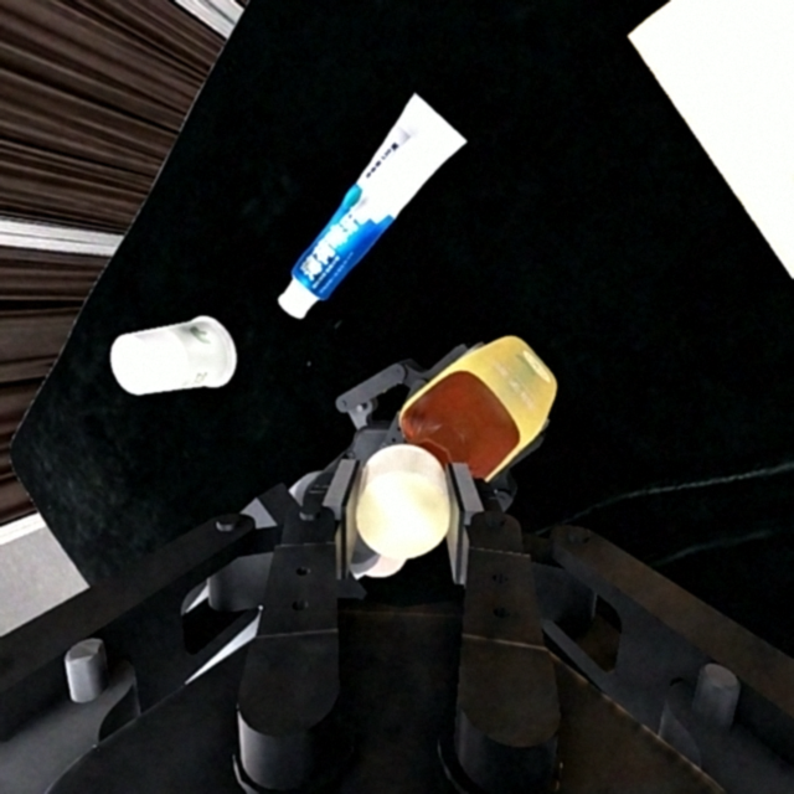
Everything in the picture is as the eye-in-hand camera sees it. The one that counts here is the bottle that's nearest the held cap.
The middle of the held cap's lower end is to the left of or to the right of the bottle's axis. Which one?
left

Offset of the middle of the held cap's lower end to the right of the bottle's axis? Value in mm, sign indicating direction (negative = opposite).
-2.0

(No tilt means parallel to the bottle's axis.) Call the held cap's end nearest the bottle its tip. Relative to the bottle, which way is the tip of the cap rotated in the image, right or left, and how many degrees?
Left, 21.1 degrees

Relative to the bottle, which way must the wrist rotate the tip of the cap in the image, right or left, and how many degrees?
Right, 21.1 degrees

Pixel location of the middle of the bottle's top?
(426, 467)

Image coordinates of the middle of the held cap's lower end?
(404, 484)

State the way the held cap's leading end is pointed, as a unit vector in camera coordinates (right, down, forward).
[0.03, -0.23, 0.97]

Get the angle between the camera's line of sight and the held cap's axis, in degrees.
24.2 degrees

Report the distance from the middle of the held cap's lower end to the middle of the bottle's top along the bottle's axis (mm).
18.9 mm

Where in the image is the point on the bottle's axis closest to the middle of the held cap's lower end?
(409, 485)

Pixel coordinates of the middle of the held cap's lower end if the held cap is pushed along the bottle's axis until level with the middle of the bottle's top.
(421, 466)
